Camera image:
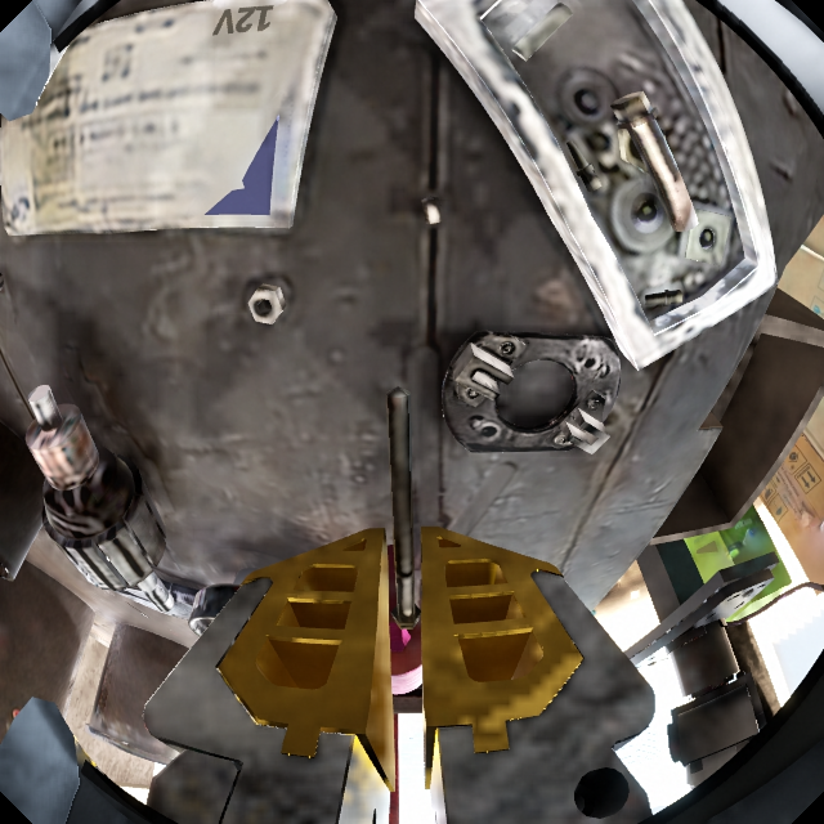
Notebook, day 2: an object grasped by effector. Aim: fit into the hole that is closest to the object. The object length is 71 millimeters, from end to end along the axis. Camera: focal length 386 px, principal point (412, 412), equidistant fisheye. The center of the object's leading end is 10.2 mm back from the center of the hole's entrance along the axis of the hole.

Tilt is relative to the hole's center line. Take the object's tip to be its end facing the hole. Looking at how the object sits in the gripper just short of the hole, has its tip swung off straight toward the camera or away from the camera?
Its tip has swung 16° toward the camera.
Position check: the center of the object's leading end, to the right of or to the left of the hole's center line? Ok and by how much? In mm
right, 4.5 mm
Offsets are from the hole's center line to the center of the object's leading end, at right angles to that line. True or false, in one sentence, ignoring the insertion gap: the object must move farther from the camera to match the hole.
False, it must not move farther from the camera.
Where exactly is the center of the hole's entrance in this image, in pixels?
(392, 636)
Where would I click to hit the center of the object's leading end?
(406, 621)
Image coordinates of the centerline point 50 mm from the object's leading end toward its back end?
(400, 479)
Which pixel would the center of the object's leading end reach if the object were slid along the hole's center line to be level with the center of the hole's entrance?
(406, 632)
